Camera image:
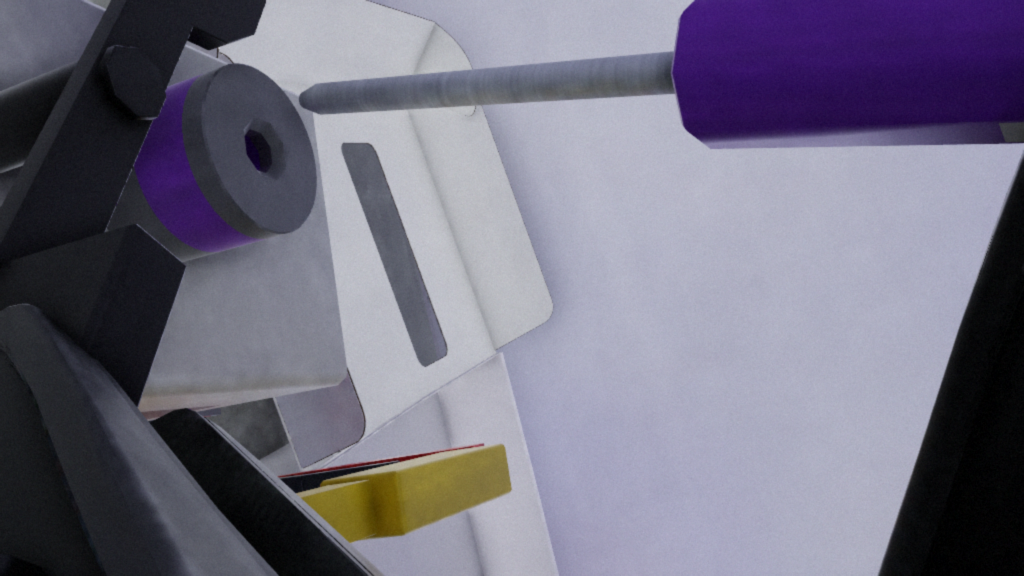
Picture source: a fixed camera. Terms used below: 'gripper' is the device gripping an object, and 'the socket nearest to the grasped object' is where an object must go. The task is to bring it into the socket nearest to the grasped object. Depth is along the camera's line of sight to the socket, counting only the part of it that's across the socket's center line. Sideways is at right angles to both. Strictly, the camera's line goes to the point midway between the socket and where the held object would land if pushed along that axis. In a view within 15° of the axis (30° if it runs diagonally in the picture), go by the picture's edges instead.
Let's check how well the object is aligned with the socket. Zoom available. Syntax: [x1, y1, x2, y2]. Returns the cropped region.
[200, 0, 470, 270]
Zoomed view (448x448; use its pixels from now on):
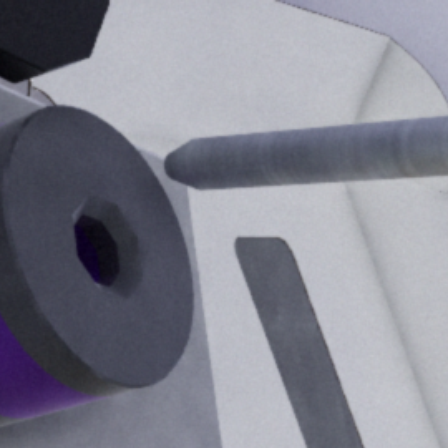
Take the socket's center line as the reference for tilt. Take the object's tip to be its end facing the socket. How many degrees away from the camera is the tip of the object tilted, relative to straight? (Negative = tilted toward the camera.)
18.9°
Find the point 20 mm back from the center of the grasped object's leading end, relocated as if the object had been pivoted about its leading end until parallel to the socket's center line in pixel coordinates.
[347, 107]
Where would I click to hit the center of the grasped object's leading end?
[172, 166]
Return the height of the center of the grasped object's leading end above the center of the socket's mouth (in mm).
5.3
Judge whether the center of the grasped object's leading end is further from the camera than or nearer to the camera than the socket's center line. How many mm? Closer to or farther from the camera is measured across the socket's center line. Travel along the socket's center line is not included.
7.6 mm further
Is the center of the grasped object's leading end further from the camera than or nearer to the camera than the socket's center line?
Further
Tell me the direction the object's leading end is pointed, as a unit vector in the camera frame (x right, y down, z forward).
[-0.81, -0.08, 0.58]
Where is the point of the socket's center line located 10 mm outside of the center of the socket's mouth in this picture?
[193, 219]
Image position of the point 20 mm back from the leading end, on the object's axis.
[319, 155]
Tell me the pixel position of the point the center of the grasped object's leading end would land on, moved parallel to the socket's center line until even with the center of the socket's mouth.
[129, 181]
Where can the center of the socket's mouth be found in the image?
[108, 246]
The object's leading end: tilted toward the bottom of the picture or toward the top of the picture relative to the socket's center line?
Up
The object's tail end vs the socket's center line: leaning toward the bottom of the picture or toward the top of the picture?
Down
